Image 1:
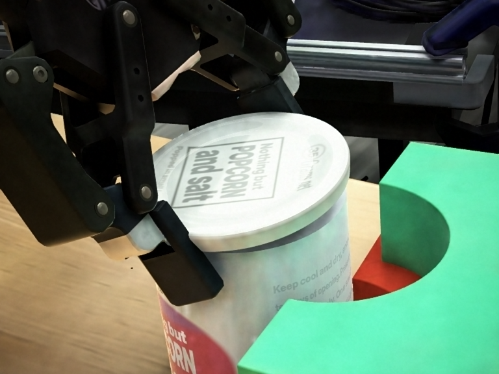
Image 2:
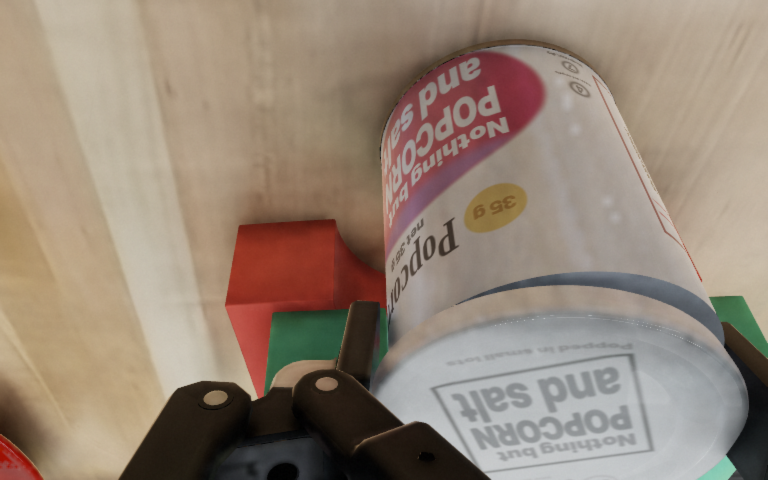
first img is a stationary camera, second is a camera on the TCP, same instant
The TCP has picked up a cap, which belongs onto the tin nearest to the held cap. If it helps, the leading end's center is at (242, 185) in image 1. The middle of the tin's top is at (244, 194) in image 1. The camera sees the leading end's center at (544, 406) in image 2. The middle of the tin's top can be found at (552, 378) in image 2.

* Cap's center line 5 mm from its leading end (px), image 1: (239, 173)
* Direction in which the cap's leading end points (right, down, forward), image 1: [0.20, 0.82, 0.53]
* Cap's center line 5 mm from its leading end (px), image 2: (547, 425)
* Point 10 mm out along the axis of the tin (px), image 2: (562, 418)
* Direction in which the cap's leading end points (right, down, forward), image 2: [0.06, -0.67, 0.74]
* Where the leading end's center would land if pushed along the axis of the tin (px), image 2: (539, 382)
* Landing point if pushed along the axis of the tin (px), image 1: (243, 199)

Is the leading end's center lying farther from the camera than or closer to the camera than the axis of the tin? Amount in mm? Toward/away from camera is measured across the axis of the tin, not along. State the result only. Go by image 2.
0.6 mm farther

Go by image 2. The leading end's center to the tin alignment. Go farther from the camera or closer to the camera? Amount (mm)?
0.6 mm closer

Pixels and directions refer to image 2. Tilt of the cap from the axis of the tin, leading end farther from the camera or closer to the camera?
Farther

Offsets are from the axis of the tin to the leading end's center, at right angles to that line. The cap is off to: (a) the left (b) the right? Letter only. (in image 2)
a

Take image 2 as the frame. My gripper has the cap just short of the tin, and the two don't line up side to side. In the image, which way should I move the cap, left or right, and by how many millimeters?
Right, 3.2 mm

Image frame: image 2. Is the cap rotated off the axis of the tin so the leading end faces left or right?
Right

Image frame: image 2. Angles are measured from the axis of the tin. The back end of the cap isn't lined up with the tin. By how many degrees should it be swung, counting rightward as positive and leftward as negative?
+4.0°

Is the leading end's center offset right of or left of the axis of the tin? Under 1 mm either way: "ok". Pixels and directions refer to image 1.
ok

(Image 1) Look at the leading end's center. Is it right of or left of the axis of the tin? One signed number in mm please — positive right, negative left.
-0.3

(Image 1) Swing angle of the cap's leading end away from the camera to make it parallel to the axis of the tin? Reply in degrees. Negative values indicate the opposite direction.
-2.4
